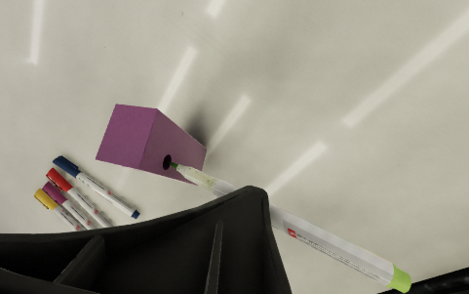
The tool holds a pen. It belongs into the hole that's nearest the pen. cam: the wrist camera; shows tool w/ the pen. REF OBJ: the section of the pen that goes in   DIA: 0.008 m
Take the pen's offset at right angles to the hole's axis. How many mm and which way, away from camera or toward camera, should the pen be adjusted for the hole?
2.4 mm toward the camera.
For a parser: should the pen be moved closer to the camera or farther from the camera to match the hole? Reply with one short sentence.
It should be moved closer to the camera.
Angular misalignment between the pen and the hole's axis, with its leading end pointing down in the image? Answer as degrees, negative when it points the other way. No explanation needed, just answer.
-13
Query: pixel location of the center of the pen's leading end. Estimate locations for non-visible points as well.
[169, 162]
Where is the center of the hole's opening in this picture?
[167, 162]
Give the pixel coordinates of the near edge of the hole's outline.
[163, 161]
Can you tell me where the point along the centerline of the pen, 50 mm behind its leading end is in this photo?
[236, 196]
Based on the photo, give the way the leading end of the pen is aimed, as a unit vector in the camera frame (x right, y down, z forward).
[-0.87, -0.36, 0.35]
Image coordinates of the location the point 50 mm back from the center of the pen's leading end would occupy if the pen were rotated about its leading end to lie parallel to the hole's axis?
[242, 177]
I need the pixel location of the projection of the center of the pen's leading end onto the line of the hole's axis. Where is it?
[167, 162]
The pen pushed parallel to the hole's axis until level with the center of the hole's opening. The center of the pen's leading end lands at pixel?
[168, 162]
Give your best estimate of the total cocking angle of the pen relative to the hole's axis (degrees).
13°
